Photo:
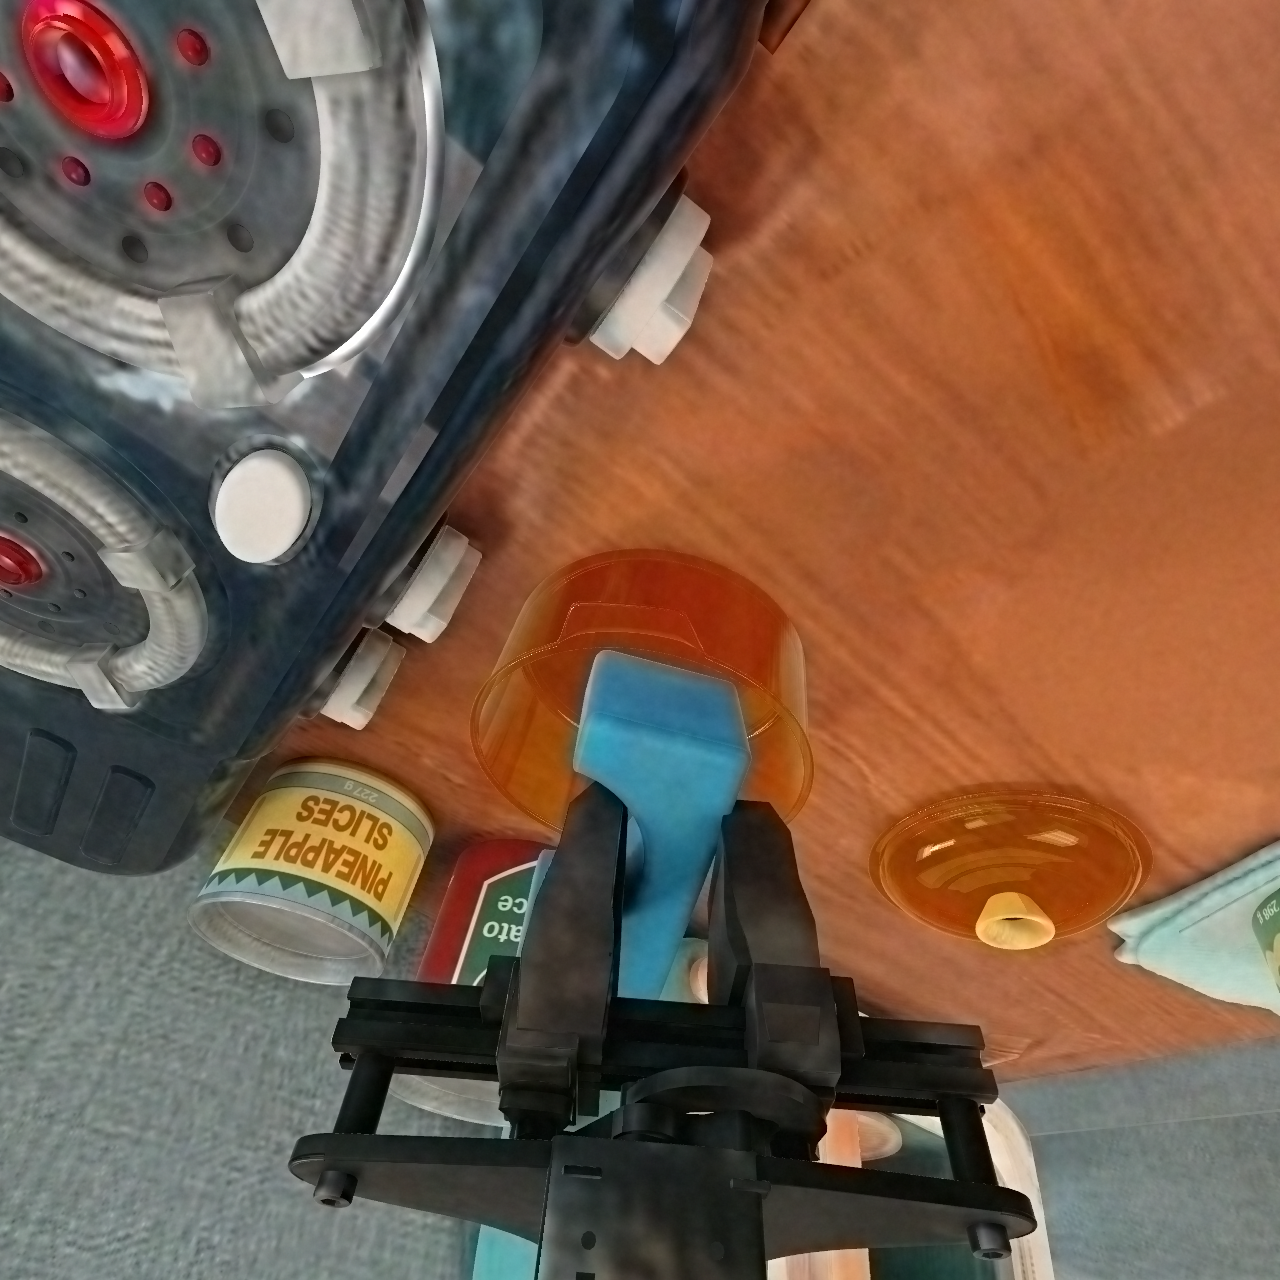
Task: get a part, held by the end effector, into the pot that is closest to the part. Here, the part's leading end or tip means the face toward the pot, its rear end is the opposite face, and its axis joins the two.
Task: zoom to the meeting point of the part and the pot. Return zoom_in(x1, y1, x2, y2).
zoom_in(290, 270, 990, 970)
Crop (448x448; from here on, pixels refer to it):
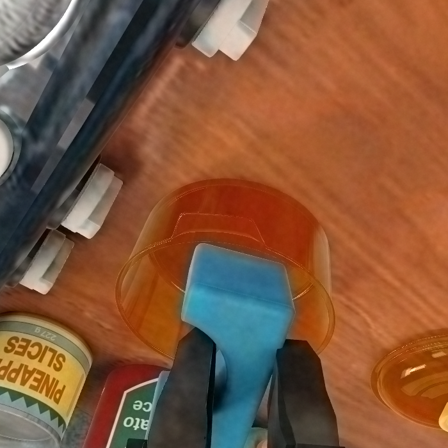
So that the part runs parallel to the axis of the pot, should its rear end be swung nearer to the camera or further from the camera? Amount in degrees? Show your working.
If it were straight, the part would be seen about 55° from end-on
It's seen about 33° from end-on
Its rear end leans 55 - 33 = 22° nearer to the camera, so its leading end points further from the camera
Answer: 22 degrees further
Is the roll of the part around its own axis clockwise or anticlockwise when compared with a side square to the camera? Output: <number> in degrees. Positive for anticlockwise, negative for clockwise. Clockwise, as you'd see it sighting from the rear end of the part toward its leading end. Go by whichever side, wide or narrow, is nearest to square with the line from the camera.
-13
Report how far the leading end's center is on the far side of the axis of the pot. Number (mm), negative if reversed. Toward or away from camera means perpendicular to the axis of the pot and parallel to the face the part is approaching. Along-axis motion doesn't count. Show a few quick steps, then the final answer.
Leading end at (217, 331), pot at (222, 317)
Gap along the axis ≈ 18.0 mm
Pushed straight in, it lands at (224, 293)
Its miss has a component of 24.2 px nearer to the camera
Scale that way ≈ 1.59 px/mm
Offset = 24.2 / 1.59 = 15.2 mm
Answer: -15.2
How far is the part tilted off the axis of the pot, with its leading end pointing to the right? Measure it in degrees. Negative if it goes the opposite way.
-5
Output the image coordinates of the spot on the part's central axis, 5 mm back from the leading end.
(216, 339)
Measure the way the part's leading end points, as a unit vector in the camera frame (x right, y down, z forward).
[0.01, -0.38, 0.92]
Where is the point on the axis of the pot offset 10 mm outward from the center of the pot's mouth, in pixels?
(218, 337)
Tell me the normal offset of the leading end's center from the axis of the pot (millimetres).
15.3
